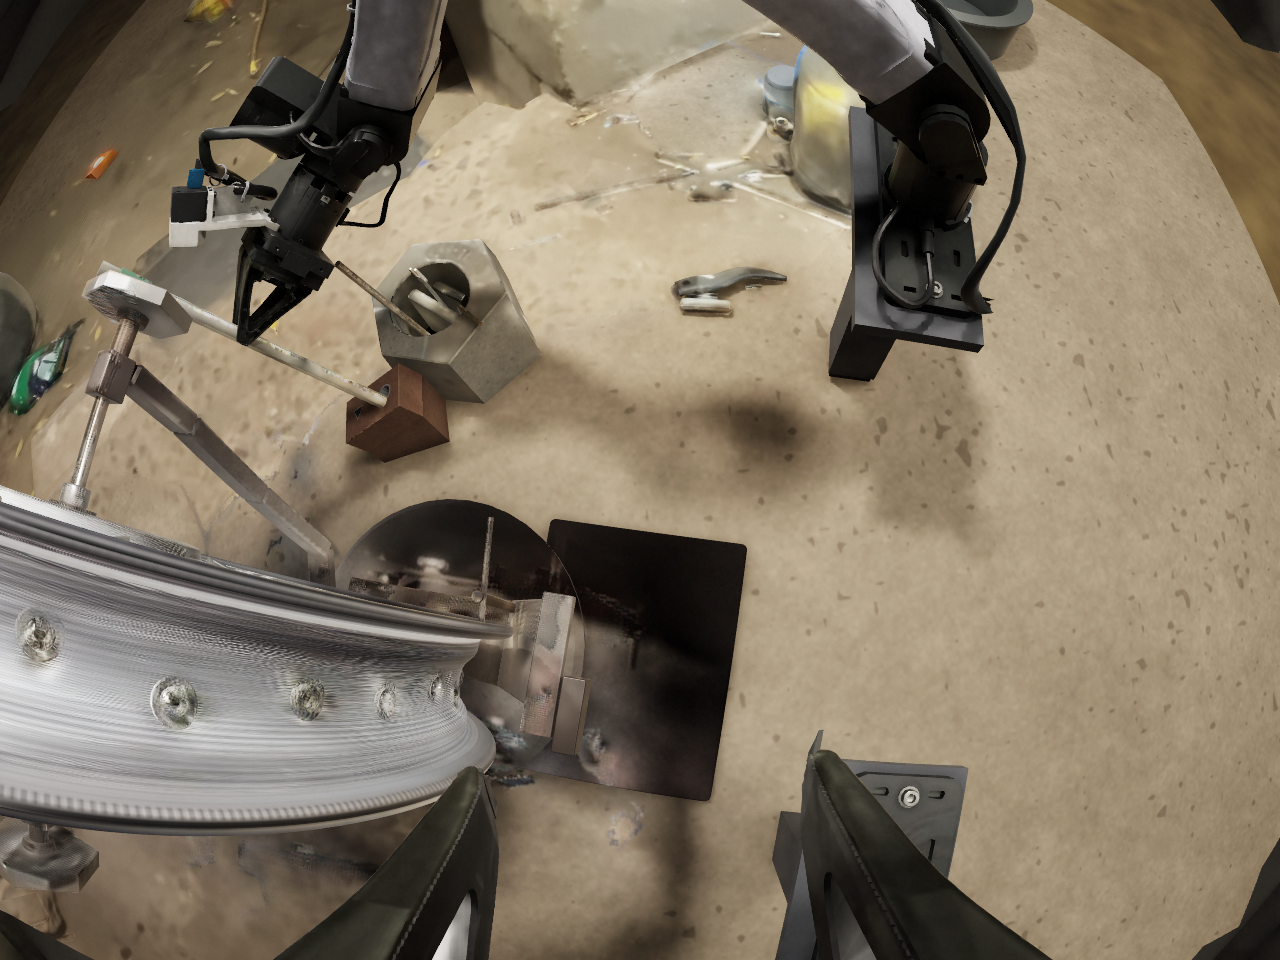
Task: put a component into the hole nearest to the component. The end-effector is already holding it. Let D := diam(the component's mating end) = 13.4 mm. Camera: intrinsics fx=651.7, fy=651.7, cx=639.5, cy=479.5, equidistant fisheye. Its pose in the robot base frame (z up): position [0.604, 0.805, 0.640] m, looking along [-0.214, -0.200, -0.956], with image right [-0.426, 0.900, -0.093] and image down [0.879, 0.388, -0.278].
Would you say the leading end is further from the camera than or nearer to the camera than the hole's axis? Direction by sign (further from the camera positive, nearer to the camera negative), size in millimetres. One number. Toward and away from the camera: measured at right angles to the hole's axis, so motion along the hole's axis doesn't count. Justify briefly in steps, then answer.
Leading end at [382, 401], hole at [384, 393]
Gap along the axis ≈ 1.0 mm
Pushed straight in, it lands at [383, 402]
Its miss has a component of 2.9 px nearer to the camera
Scale that way ≈ 0.5 px/mm
Offset = 2.9 / 0.5 = 5.8 mm
=> -5.8
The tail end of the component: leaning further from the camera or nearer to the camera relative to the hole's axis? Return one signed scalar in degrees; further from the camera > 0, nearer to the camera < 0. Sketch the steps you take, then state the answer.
If it were straight, the component would be seen about 58° from end-on
It's seen about 59° from end-on
Its tail end leans 59 - 58 = 1° further from the camera, so its leading end points nearer to the camera
=> 1
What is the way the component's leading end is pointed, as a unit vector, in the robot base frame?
[-0.15, 0.40, -0.90]
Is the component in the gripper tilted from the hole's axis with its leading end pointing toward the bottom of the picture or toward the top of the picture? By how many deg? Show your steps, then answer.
Leading end at [382, 401]
50 mm back along its center line: [343, 383]
If it were straight, that would be at [343, 384]
The difference has a component of 0.7 px toward the top of the picture
At about 1.04 px/mm, that's 0.7 / 1.04 = 0.7 mm
Its tail end leans asin(0.7 / 50) = 1° that way, so its leading end points toward the bottom of the picture
=> Down, 1 deg
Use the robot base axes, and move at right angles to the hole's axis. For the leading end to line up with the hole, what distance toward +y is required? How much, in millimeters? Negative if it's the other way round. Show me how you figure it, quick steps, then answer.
Move toward the bottom of the picture ≈ -8.7 mm, along [0.98, 0.00, -0.17]
Move further from the camera ≈ 5.8 mm, along [-0.07, -0.92, -0.39]
y: -8.7 × 0.0 + 5.8 × -0.92 = -5.3 mm
=> -5.3
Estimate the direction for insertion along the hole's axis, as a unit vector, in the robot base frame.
[-0.16, 0.40, -0.90]
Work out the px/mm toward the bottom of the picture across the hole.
1.0
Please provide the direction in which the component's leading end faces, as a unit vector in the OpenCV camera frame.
[0.51, 0.28, 0.82]
